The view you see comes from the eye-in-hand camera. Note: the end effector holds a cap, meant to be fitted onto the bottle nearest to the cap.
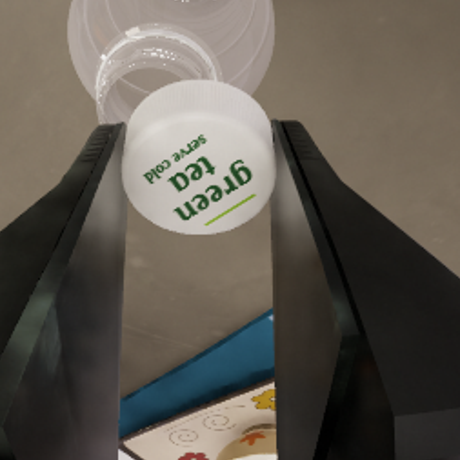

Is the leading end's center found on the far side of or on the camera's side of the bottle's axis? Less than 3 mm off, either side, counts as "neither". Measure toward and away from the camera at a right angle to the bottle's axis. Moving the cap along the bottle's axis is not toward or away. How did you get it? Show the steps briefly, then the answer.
Leading end at (199, 143), bottle at (151, 113)
Gap along the axis ≈ 10.9 mm
Pushed straight on, it lands at (200, 120)
Its miss has a component of 0.0 px away from the camera
Scale that way ≈ 4.04 px/mm
Offset = 0.0 / 4.04 = 0.0 mm
=> neither

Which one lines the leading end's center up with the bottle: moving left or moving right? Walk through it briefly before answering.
Leading end at (199, 143), bottle at (151, 113)
Gap along the axis ≈ 10.9 mm
Pushed straight on, it lands at (200, 120)
Its miss has a component of 49.1 px right
Scale that way ≈ 4.49 px/mm
Offset = 49.1 / 4.49 = 10.9 mm
=> Left

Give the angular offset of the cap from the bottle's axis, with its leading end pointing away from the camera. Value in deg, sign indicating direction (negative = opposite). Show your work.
If it were straight, the cap would be seen about 28° from end-on
It's seen about 35° from end-on
Its tail end leans 35 - 28 = 7° away from the camera, so its leading end points towards the camera
=> -7
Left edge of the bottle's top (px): (96, 106)
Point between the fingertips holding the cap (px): (199, 190)
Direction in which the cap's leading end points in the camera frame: [0.02, -0.55, 0.84]
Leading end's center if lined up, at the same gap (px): (146, 136)
